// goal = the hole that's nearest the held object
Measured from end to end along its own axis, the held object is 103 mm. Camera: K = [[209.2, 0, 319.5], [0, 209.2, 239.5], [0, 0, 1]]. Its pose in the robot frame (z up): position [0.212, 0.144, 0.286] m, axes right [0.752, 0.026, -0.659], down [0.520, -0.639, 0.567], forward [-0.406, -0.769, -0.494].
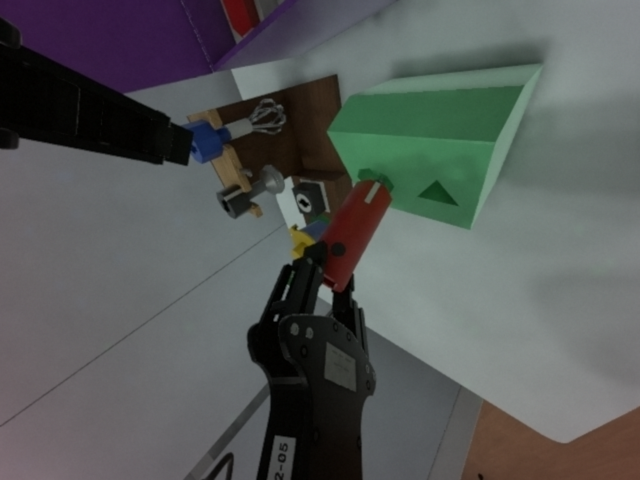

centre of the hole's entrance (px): (374, 181)
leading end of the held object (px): (379, 183)
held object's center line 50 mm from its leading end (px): (354, 224)
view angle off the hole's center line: 62 degrees
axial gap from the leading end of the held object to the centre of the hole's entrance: 2.3 mm
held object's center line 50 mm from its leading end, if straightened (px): (352, 229)
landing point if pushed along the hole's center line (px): (380, 181)

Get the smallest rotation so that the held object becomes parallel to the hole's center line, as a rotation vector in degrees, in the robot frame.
[13, -2, -3]

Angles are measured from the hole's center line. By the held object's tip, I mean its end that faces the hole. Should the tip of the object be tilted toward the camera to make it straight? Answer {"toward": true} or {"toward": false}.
{"toward": true}

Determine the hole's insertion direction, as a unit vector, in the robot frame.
[-0.11, 0.46, -0.88]

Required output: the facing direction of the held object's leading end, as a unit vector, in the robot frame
[-0.17, 0.24, -0.96]

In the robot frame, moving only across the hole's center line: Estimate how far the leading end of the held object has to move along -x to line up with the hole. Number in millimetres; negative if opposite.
5.9

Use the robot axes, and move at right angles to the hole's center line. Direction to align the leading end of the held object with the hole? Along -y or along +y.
-y

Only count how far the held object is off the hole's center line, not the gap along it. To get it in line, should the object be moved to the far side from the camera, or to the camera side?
To the far side from the camera, 5.6 mm.

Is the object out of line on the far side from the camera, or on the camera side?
On the camera side, 5.6 mm.
